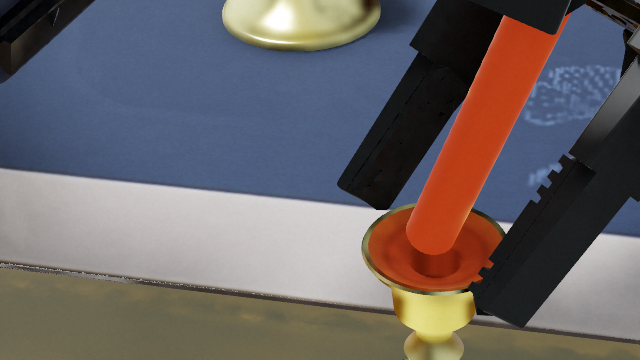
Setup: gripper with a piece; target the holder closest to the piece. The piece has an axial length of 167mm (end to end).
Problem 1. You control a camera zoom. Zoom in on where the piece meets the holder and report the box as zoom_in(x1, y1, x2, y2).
zoom_in(310, 70, 570, 330)
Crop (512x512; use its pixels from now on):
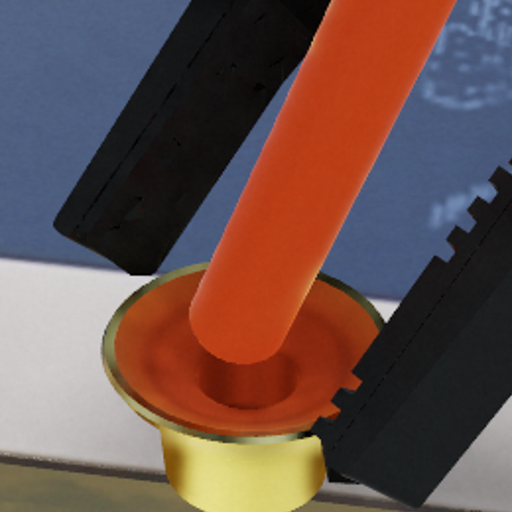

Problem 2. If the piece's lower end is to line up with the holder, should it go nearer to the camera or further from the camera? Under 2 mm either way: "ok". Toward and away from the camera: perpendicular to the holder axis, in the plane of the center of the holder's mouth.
further

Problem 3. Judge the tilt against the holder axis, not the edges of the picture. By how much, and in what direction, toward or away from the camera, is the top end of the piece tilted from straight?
14° toward the camera

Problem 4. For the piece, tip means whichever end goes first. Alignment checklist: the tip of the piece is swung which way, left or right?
left
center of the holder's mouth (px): [247, 343]
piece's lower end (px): [234, 328]
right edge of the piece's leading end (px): [281, 337]
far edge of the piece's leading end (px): [238, 290]
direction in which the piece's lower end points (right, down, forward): [-0.23, 0.62, 0.75]
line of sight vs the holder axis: 52°
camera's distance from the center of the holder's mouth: 30.6 cm
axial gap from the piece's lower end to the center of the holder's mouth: 5 mm
